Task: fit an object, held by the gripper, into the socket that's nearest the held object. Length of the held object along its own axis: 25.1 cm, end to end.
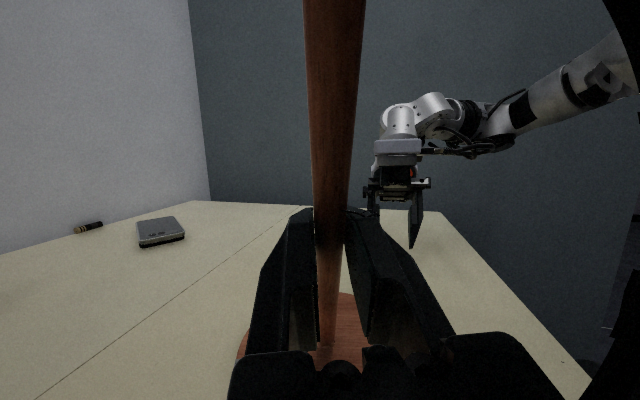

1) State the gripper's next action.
Tilt the object's top 33 degrees away from the camera, pivoting on its lower end. Shift the object 1 mm left. Then push it straight in.
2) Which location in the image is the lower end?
(327, 336)
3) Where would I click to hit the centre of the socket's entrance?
(326, 341)
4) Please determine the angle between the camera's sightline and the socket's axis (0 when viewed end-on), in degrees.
47 degrees
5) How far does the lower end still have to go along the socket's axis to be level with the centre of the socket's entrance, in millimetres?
5 mm
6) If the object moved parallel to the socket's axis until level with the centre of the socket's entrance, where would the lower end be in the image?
(327, 341)
